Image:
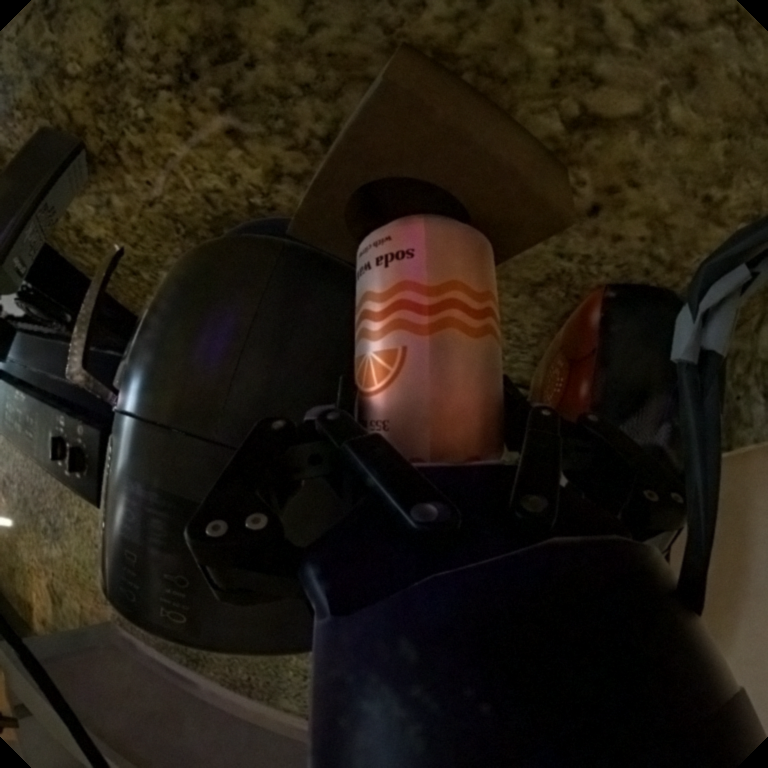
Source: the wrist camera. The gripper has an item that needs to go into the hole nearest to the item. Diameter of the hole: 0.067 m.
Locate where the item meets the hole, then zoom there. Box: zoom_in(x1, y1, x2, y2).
zoom_in(160, 140, 620, 600)
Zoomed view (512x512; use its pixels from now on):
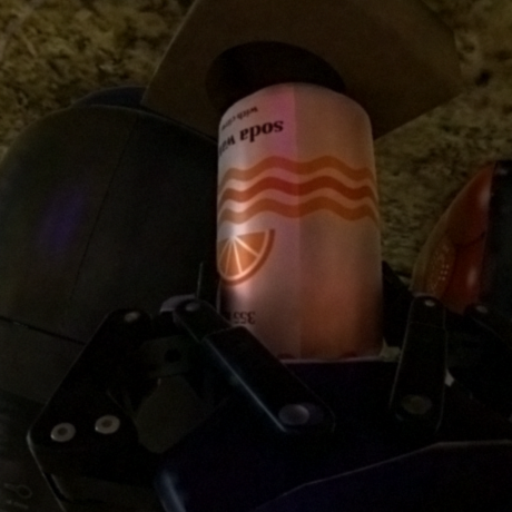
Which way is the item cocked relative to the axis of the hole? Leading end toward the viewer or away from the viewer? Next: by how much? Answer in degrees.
toward, 11°
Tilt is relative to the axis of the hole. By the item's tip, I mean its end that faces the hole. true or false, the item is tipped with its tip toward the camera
true
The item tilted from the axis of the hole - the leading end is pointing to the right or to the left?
left
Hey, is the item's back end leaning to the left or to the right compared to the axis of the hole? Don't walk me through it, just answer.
right
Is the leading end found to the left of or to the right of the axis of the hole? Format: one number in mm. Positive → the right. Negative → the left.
9.4
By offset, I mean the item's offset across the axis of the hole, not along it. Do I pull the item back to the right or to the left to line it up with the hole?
left
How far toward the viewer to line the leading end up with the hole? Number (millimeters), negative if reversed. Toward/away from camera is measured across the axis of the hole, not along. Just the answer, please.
-1.9
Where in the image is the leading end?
(294, 109)
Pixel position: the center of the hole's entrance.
(275, 96)
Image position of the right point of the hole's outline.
(346, 113)
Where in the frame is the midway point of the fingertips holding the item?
(294, 275)
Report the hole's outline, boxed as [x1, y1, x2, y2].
[205, 41, 348, 140]
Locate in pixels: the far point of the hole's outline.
(267, 137)
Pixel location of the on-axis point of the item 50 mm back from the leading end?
(298, 216)
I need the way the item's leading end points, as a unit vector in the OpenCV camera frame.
[0.00, -0.99, 0.11]
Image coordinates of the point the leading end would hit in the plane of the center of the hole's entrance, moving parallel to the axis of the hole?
(296, 98)
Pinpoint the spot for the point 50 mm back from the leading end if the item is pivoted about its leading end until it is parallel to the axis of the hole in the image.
(274, 205)
